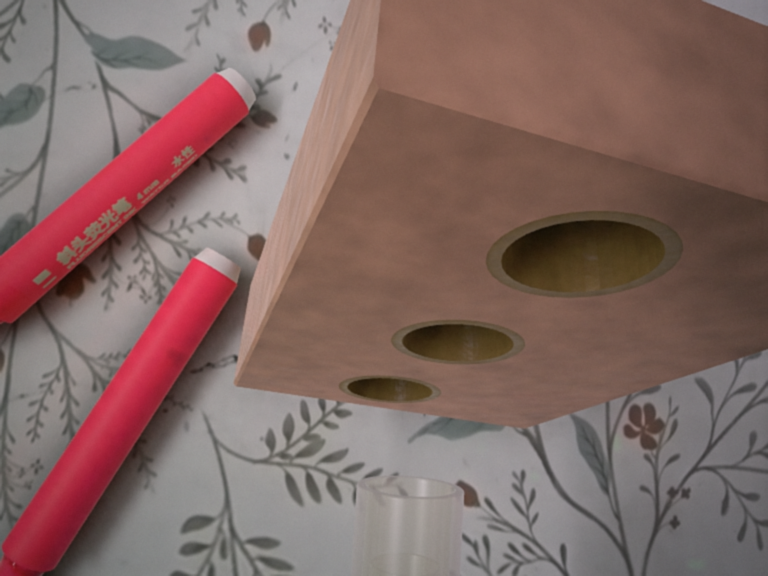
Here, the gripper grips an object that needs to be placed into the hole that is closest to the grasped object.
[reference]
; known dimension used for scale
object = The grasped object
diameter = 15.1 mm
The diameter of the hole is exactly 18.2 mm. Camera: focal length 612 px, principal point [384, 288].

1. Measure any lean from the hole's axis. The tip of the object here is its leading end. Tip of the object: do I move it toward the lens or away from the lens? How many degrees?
Away from the lens, 18°

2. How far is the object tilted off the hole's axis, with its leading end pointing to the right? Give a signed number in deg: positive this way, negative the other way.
1

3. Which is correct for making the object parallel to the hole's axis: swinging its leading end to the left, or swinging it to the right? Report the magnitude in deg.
Left, 1°

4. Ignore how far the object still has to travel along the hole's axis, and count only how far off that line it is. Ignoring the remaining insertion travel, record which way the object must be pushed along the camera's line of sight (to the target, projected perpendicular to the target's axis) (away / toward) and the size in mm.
Away, 5.9 mm

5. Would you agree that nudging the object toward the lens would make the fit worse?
Yes

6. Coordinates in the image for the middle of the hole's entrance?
[457, 344]

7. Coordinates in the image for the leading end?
[410, 486]

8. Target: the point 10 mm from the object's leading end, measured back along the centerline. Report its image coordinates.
[406, 559]

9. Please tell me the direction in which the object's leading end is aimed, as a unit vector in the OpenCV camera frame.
[0.06, -0.99, 0.11]

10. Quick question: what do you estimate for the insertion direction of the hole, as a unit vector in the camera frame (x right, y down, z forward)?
[0.07, -0.91, 0.41]

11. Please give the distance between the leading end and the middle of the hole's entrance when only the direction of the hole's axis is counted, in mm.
23.6 mm

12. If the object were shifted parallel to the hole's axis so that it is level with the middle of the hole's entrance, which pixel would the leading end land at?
[417, 330]

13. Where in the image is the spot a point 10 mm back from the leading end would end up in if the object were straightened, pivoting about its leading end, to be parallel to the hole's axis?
[406, 563]

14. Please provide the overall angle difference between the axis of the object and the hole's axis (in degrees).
18°
